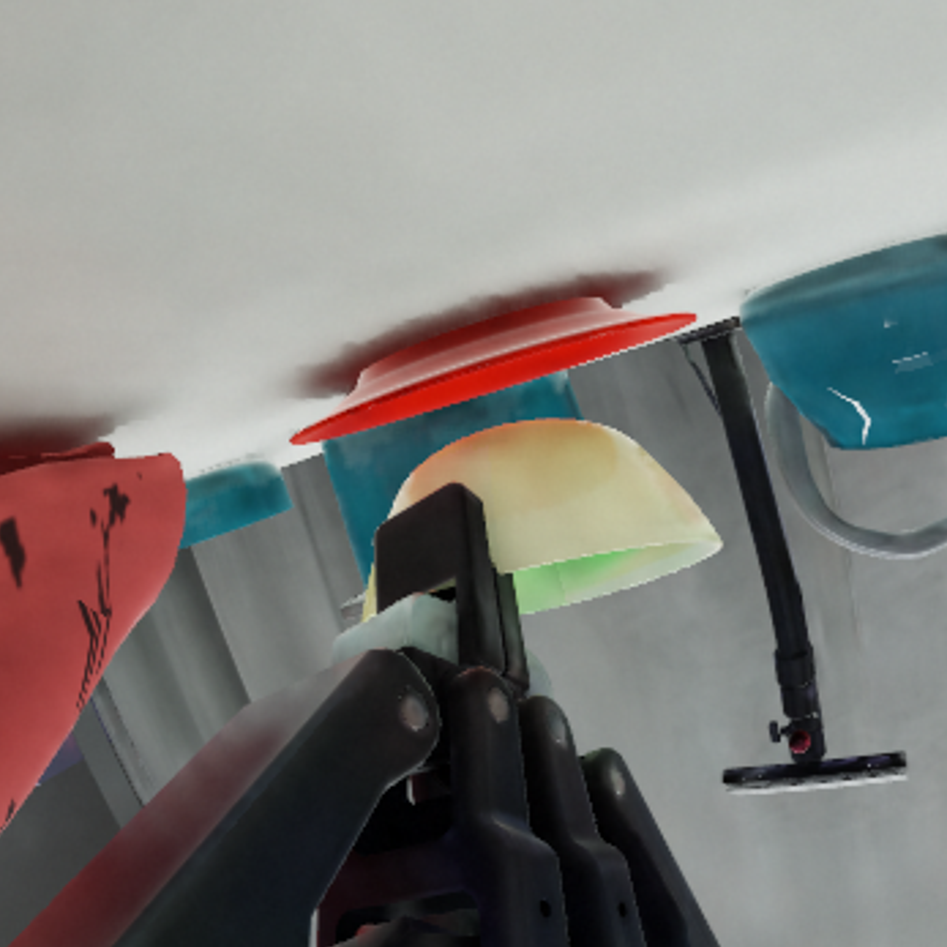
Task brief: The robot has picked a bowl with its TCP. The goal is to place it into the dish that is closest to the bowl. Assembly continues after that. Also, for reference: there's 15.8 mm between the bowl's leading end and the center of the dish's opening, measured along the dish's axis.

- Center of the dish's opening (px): (489, 381)
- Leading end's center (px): (510, 444)
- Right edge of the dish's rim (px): (660, 330)
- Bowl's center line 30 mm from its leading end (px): (537, 567)
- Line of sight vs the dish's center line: 87 degrees
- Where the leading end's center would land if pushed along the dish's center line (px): (490, 381)
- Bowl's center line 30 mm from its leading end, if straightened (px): (548, 563)
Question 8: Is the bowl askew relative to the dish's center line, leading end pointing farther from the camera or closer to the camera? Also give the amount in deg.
Farther, 22 degrees
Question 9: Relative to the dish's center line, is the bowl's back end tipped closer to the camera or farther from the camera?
Closer
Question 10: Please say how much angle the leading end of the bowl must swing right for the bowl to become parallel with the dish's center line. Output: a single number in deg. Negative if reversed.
-5
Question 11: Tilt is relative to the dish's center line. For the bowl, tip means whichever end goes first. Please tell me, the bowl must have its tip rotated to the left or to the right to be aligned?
To the left.
